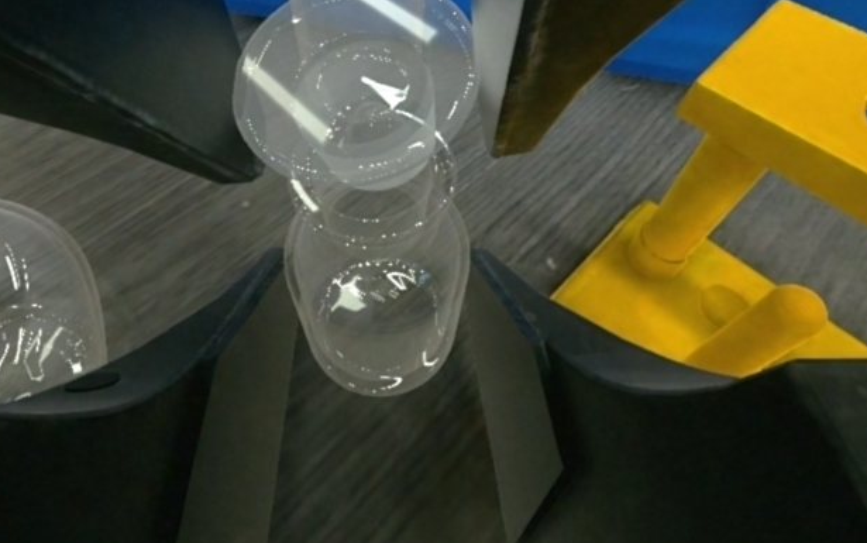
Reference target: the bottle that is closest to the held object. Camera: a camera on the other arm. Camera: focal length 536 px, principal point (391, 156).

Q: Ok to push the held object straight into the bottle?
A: No. Tilt the held object's back end 9.9° right and 9.0° to the far side, pivoting on its lower end. Shift the held object 1.7 mm left and 1.4 mm to the near side. Then slide it straight in.

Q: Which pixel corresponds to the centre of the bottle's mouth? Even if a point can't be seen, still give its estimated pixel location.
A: (371, 166)

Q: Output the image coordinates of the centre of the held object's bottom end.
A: (379, 139)

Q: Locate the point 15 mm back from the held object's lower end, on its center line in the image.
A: (361, 92)

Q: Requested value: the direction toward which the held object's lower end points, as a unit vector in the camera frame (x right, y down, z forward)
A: [0.17, 0.48, 0.86]

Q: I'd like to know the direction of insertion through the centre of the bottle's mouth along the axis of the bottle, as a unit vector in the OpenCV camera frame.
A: [0.01, 0.62, 0.78]

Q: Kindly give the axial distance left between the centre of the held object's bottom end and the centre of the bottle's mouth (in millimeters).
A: 6.4

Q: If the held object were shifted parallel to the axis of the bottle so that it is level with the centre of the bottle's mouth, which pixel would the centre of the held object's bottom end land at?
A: (379, 160)

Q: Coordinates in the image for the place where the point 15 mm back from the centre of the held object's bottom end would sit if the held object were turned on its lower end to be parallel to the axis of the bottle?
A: (376, 79)
